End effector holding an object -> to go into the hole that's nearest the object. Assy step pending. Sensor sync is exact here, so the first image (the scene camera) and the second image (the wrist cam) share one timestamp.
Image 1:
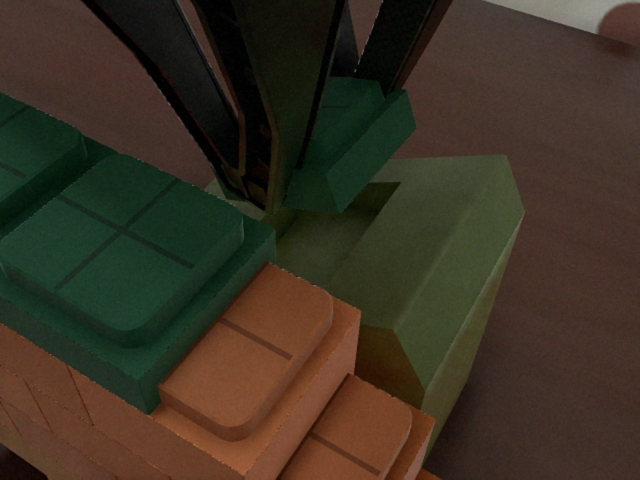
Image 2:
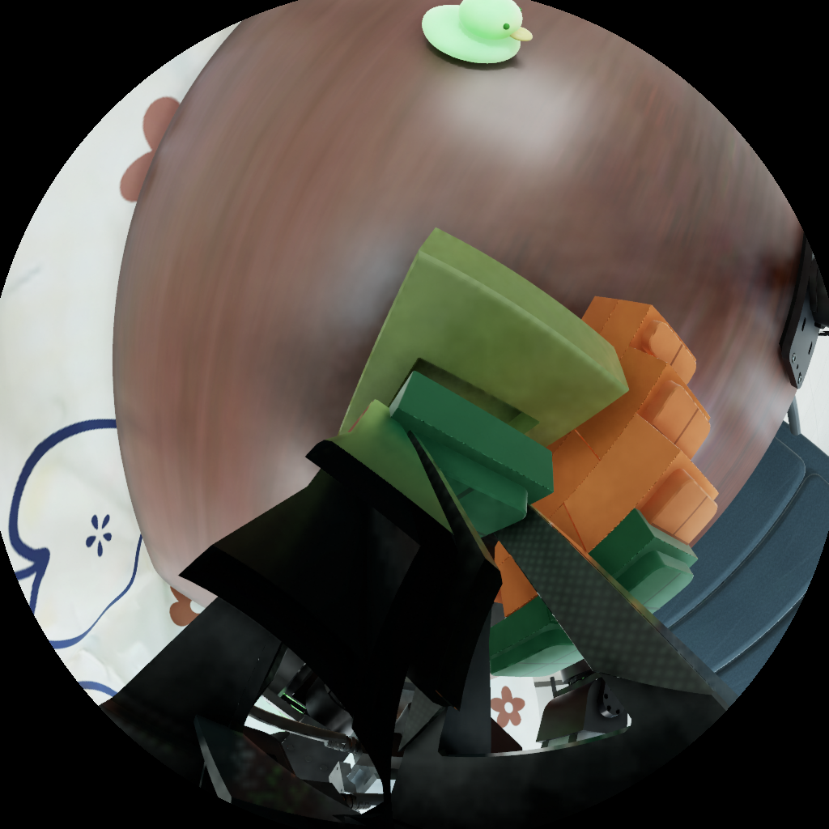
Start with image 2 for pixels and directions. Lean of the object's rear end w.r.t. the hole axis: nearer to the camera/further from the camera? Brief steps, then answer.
Leading end at (446, 454)
10 mm back along its center line: (436, 495)
If it were straight, that would be at (436, 497)
The difference has a component of 2.1 px nearer to the camera
At about 2.0 px/mm, that's 2.1 / 2.0 = 1.0 mm
Its rear end leans asin(1.0 / 10) = 6° that way, so its leading end points further from the camera
Answer: Nearer
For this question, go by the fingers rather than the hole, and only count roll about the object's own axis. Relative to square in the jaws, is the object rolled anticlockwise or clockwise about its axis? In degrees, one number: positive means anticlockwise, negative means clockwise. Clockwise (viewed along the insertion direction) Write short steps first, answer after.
Across its leading end, its midline runs from (380, 420) to (503, 483)
Square in the fingers, that would run from (386, 414) to (495, 487)
So it's rolled about 9° anticlockwise
Answer: 9
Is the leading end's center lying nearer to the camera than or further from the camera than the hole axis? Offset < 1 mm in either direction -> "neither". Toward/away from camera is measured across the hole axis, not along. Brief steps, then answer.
Image 2: leading end at (446, 454), hole at (449, 426)
Image 1: leading end at (321, 163), hole at (307, 228)
Let g be the gap along the axis, d the offset away from image 2's camera, and s the offset to the right in image 2
s ≈ 0.6 mm
In image 2 it looks 6.1 mm out along the axis: 0.8 g + 0.6 d = 6.1
In image 1 it looks 9.3 mm across the axis (right is positive): -0.88 d - 0.47 s = 9.3
Solving: g = 15.8 mm, d = -10.9 mm
Answer: Nearer
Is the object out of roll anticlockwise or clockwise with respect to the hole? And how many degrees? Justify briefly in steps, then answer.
Across its leading end, its midline runs from (380, 420) to (503, 483)
Matched to the hole, that would run from (380, 421) to (504, 483)
So it's rolled about 1° clockwise
Answer: Clockwise, 1°
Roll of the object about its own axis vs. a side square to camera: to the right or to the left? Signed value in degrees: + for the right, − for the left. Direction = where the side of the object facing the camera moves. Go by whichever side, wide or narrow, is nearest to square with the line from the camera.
23
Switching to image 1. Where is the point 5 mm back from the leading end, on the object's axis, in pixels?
(313, 144)
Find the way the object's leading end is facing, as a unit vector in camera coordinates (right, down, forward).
[0.31, 0.78, 0.55]
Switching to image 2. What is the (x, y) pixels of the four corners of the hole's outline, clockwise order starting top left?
(418, 356), (540, 422), (469, 471), (374, 429)
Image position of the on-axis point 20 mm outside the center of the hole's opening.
(434, 492)
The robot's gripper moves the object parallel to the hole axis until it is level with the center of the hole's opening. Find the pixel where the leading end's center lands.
(457, 400)
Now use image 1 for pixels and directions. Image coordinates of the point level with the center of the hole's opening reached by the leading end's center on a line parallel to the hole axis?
(349, 219)
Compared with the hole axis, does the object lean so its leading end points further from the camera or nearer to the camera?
Further
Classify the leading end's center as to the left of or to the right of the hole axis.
Right
